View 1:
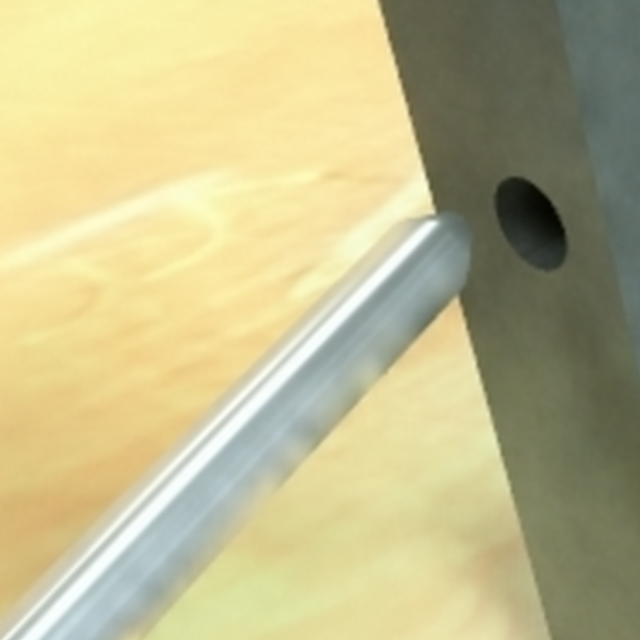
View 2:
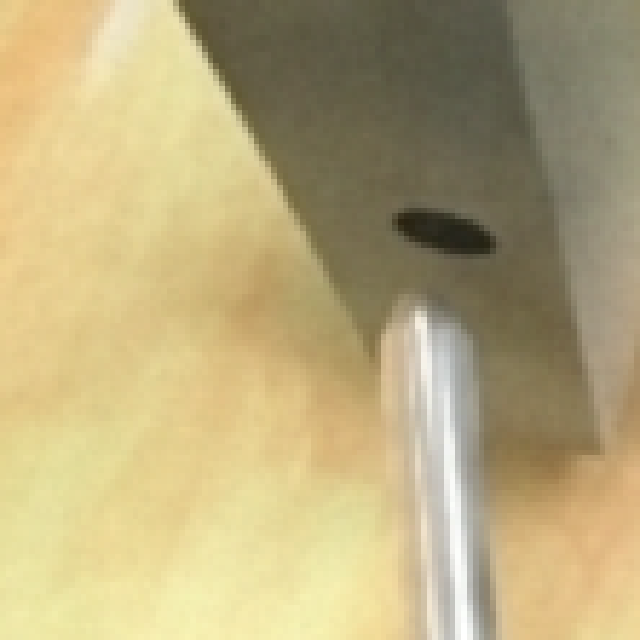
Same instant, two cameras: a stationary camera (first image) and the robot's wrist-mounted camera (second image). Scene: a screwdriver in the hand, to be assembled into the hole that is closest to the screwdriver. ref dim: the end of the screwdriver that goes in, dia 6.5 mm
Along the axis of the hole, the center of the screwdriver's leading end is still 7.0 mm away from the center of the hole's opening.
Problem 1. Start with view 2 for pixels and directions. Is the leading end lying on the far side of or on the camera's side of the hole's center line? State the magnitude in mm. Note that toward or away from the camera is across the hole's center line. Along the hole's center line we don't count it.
3.0 mm to the camera's side
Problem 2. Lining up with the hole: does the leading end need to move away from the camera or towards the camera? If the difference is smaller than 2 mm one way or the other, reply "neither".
Away
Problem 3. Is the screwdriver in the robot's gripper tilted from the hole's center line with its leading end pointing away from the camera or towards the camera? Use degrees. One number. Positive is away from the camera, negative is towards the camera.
2
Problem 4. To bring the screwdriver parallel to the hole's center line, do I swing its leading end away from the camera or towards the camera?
Towards
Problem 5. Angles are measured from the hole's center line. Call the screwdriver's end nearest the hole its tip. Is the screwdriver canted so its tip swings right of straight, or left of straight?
Left
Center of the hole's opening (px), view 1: [530, 224]
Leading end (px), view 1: [454, 230]
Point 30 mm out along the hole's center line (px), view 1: [196, 420]
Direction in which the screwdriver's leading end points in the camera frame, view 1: [0.45, -0.57, 0.69]
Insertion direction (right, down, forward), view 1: [0.71, -0.48, 0.51]
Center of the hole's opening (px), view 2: [444, 232]
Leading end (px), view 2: [420, 297]
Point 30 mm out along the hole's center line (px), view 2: [334, 588]
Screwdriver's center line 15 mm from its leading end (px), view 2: [436, 485]
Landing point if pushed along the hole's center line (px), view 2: [446, 217]
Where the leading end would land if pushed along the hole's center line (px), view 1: [526, 188]
